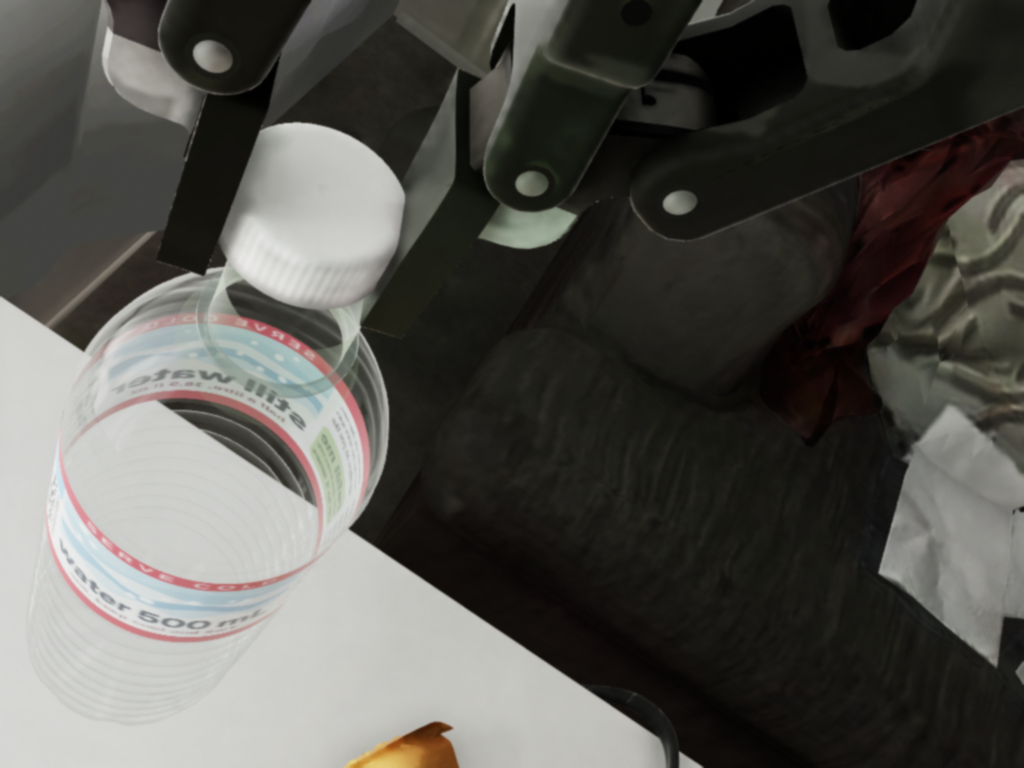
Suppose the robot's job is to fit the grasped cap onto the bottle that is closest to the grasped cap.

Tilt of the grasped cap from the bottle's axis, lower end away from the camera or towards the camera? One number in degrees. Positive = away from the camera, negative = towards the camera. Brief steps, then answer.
Lower end at [304, 234]
10 mm back along its center line: [323, 194]
If it were straight, that would be at [323, 193]
The difference has a component of 1.3 px towards the camera
At about 4.88 px/mm, that's 1.3 / 4.88 = 0.3 mm
Its back end leans asin(0.3 / 10) = 2° that way, so its lower end points away from the camera
Answer: 2

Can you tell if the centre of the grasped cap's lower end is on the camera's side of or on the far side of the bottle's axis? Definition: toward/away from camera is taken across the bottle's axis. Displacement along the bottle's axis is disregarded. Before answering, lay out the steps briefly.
Lower end at [304, 234], bottle at [281, 323]
Gap along the axis ≈ 21.9 mm
Pushed straight on, it lands at [269, 312]
Its miss has a component of 5.1 px away from the camera
Scale that way ≈ 4.65 px/mm
Offset = 5.1 / 4.65 = 1.1 mm
Answer: Far side
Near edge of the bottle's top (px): [253, 386]
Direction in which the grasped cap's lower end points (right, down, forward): [-0.44, 0.47, 0.77]
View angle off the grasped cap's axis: 40°
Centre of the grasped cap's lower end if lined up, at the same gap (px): [317, 246]
